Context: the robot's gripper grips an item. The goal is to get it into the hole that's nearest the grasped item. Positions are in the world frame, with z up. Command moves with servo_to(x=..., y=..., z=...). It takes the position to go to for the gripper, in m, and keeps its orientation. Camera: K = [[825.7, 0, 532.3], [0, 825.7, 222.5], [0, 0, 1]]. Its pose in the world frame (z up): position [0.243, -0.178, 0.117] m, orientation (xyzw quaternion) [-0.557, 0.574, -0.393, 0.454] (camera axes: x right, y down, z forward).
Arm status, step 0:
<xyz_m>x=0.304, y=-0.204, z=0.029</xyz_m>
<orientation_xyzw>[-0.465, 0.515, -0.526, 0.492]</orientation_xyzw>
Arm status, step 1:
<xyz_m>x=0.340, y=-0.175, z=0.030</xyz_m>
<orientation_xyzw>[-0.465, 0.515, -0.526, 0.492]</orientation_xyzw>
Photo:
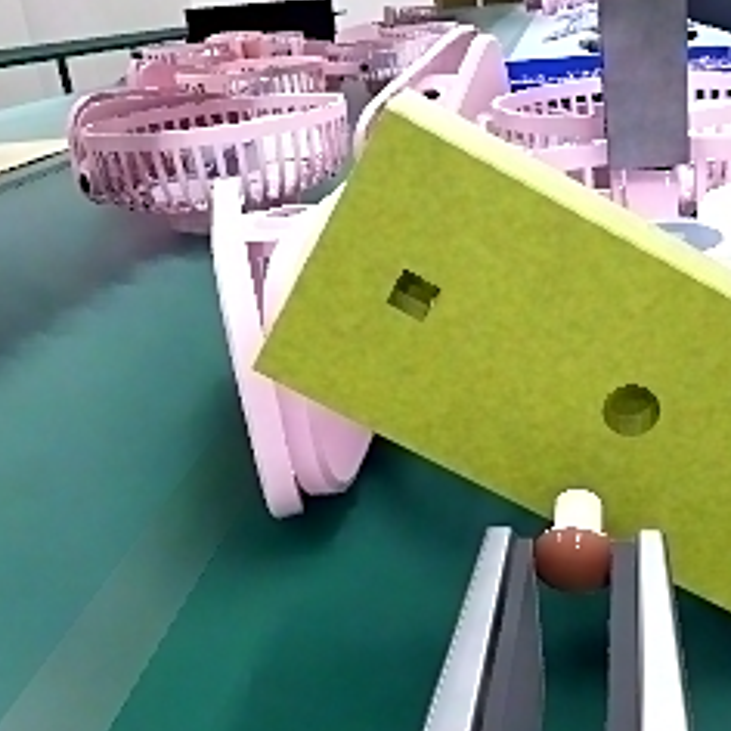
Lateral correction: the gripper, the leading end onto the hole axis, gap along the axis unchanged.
servo_to(x=0.340, y=-0.185, z=0.032)

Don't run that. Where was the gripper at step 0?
x=0.304, y=-0.204, z=0.029
